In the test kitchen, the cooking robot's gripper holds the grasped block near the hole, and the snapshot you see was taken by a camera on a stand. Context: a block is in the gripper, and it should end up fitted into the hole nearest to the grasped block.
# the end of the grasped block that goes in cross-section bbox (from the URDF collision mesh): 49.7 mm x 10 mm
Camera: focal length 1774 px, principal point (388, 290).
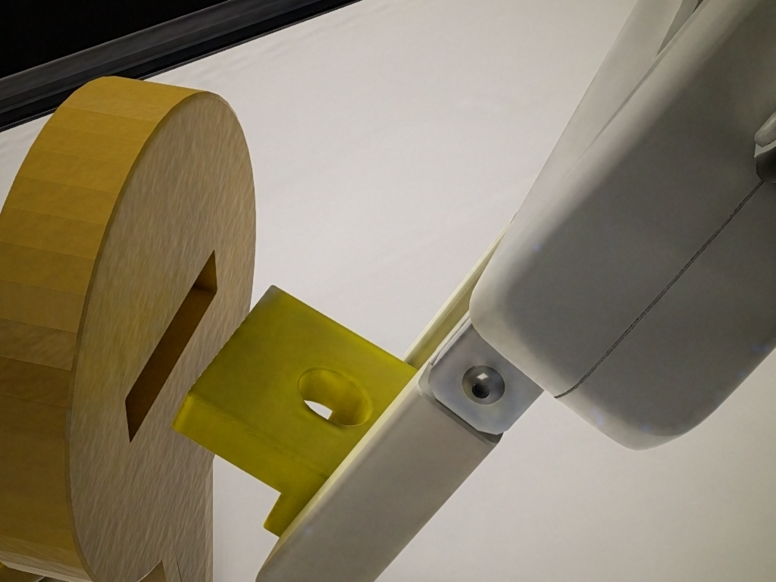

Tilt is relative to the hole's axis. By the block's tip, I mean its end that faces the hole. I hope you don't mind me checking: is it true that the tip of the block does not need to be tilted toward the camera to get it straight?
Yes
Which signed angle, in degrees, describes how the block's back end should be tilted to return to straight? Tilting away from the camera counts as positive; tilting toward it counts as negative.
-11°
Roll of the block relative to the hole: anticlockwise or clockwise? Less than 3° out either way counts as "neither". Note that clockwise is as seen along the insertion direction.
Clockwise
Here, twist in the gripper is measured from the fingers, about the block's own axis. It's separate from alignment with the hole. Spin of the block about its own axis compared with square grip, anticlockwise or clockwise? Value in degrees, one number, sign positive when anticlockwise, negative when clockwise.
1
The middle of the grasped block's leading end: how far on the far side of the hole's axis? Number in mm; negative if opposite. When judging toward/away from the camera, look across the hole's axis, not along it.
0.2
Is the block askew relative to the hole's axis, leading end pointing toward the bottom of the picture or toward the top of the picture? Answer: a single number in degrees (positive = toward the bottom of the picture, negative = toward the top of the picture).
-19
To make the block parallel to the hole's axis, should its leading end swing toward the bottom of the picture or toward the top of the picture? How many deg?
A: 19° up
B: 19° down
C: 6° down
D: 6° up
B
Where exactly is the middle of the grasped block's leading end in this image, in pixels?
(223, 351)
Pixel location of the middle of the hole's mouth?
(173, 342)
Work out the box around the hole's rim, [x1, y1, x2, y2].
[124, 248, 217, 444]
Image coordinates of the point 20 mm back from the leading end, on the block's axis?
(303, 399)
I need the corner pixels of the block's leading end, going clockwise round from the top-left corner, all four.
(272, 283), (255, 315), (168, 427), (186, 392)
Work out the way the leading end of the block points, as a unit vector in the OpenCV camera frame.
[-0.86, -0.51, 0.03]
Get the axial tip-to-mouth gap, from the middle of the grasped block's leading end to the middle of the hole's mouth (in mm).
11.1
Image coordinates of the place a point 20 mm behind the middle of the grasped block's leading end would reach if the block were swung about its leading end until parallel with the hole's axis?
(312, 369)
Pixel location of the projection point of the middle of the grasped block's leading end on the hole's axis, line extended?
(222, 351)
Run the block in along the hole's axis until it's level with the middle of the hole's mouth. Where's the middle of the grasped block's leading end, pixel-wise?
(174, 342)
